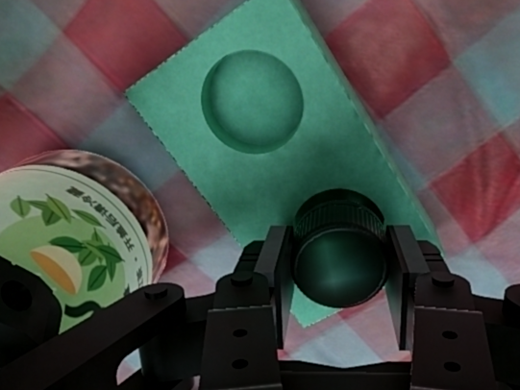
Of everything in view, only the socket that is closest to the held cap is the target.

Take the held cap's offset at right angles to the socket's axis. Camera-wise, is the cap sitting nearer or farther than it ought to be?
farther
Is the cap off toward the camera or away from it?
away
